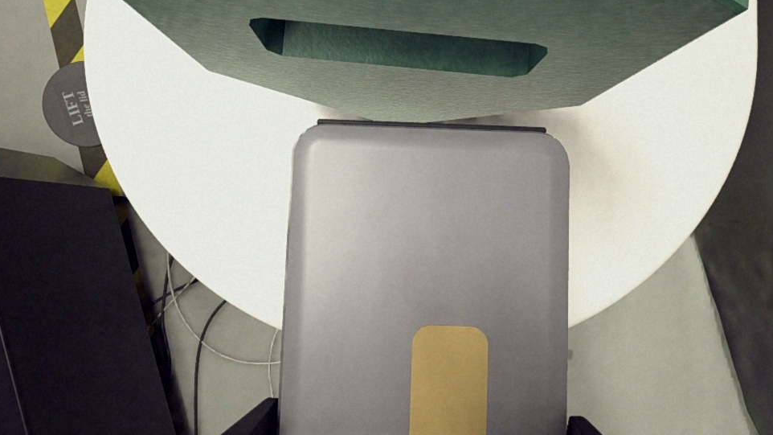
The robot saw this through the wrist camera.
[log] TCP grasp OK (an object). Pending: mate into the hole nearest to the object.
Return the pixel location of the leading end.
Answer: [429, 129]

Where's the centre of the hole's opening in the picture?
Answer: [398, 50]

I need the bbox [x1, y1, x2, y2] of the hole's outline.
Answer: [242, 15, 555, 78]

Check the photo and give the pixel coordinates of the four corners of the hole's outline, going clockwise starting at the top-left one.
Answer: [242, 15], [555, 45], [523, 78], [269, 54]

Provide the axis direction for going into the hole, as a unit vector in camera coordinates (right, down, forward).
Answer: [0.09, -1.00, 0.03]

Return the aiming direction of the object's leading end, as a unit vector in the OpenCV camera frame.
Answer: [0.04, -1.00, 0.07]

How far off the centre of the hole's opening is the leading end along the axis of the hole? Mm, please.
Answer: 19 mm

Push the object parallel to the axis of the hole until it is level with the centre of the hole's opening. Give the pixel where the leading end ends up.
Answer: [436, 53]

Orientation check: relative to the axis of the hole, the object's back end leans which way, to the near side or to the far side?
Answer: Near side

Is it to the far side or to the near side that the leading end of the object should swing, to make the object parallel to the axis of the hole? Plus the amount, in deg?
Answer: Near side, 2 degrees

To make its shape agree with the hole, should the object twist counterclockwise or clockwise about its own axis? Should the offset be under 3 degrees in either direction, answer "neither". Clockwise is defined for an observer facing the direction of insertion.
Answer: neither
